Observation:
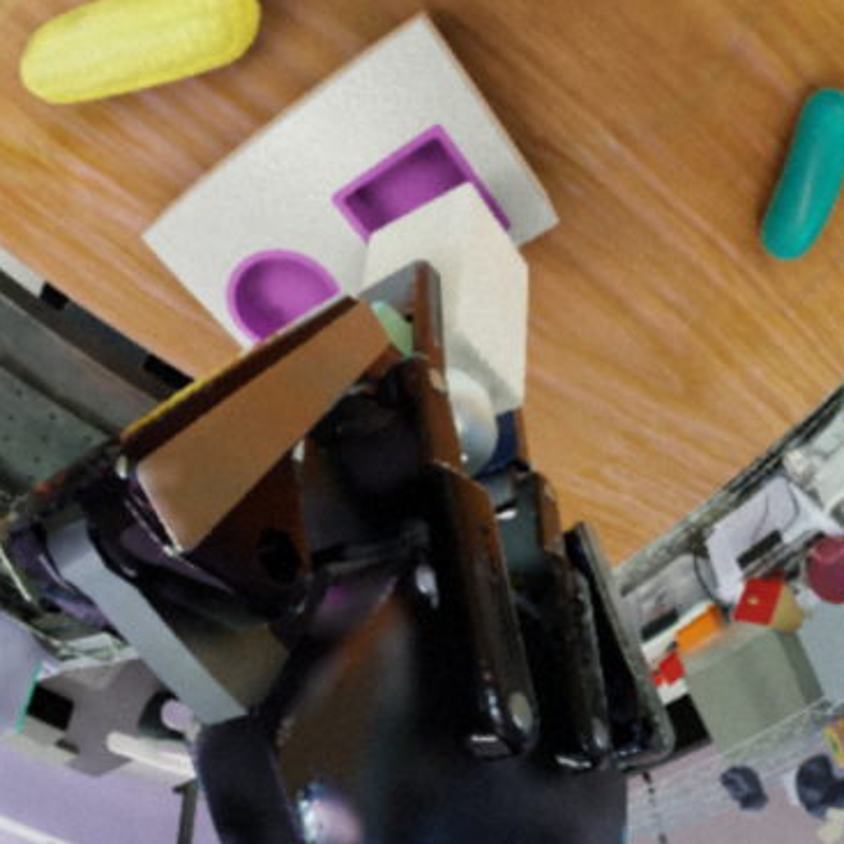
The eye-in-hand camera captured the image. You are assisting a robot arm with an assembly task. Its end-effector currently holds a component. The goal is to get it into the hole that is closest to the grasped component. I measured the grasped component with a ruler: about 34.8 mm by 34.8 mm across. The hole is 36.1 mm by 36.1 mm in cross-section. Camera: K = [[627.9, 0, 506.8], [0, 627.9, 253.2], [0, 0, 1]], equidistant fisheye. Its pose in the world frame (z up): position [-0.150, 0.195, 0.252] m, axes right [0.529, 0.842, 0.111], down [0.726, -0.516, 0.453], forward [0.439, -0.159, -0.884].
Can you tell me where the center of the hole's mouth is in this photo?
[421, 212]
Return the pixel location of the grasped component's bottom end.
[450, 250]
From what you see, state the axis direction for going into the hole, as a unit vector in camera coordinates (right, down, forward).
[-0.11, -0.45, 0.88]
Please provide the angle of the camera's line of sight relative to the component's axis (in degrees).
34 degrees
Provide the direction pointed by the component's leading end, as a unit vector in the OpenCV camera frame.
[-0.03, -0.57, 0.82]
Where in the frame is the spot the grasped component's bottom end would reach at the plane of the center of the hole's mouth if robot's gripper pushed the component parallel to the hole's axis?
[448, 228]
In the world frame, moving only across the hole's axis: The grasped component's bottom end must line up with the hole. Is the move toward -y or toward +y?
-y
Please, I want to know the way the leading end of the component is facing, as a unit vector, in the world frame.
[-0.07, 0.14, -0.99]
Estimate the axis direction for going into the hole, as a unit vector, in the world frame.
[0.00, 0.00, -1.00]
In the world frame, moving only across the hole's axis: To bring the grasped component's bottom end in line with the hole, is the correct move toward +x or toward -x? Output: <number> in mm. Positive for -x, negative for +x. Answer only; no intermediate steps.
9.5
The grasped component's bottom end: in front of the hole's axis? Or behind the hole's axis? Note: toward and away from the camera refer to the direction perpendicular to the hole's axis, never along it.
Behind
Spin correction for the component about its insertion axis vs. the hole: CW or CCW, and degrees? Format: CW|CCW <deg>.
CCW 2
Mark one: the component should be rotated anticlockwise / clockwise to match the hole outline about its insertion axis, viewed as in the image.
anticlockwise
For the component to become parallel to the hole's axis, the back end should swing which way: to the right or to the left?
Right
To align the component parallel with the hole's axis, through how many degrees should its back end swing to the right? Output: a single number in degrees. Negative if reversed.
5
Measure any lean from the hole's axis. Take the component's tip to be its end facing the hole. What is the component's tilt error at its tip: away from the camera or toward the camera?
The tip is off by 8° toward the camera.
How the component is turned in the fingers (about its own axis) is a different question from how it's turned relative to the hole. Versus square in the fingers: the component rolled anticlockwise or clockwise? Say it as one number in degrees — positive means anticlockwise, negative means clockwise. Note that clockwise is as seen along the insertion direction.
-1
